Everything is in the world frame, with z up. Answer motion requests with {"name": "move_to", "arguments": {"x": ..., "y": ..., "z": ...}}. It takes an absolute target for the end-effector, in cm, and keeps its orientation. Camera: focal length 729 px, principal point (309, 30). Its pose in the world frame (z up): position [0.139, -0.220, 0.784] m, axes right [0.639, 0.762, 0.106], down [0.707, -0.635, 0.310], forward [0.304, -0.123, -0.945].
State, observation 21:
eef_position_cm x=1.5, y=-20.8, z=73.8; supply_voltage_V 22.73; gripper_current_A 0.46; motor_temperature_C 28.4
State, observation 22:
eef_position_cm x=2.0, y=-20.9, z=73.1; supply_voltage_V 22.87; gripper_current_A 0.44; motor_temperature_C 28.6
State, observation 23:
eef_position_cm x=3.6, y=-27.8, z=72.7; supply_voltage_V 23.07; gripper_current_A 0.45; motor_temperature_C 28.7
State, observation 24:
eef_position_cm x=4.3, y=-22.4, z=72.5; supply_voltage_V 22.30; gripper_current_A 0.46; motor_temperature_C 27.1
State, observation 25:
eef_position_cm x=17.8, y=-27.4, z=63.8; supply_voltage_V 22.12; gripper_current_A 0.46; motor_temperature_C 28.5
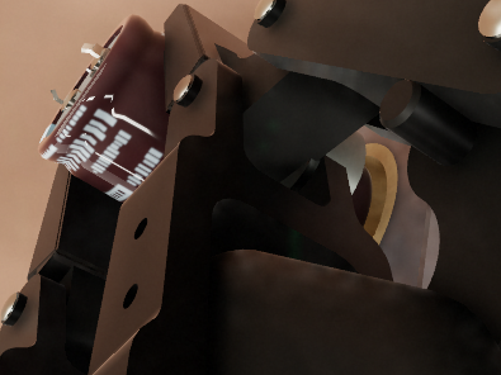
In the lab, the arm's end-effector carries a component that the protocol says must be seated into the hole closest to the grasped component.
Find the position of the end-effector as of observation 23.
x=3.6, y=-27.8, z=72.7
